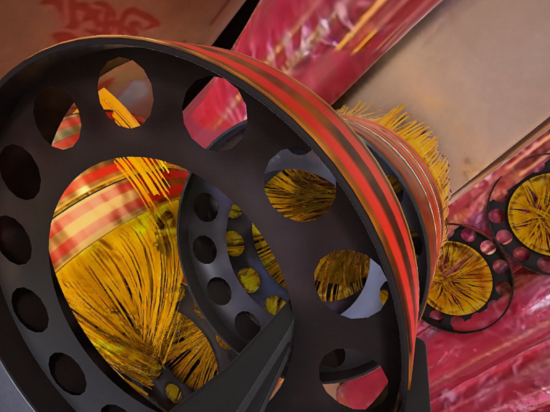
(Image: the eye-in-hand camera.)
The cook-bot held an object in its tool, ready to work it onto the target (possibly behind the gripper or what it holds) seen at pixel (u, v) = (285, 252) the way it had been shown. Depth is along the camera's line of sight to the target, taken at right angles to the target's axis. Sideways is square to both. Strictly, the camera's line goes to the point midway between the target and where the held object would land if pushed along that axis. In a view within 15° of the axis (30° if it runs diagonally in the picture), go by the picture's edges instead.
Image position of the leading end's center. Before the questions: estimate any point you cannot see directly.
[197, 268]
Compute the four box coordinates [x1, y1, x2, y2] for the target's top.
[176, 113, 429, 383]
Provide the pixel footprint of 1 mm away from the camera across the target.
1.4
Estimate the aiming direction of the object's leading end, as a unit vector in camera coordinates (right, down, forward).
[0.33, -0.24, 0.91]
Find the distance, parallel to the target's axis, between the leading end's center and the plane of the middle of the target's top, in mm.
81.5 mm
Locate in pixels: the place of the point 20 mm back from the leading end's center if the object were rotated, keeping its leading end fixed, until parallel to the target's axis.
[159, 289]
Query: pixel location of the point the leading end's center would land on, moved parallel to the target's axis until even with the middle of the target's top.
[288, 221]
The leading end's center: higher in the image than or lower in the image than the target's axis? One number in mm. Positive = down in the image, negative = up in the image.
-14.9
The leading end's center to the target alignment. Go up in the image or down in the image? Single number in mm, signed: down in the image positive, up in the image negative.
14.9
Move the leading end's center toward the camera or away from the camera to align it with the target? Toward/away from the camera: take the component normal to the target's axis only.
Away
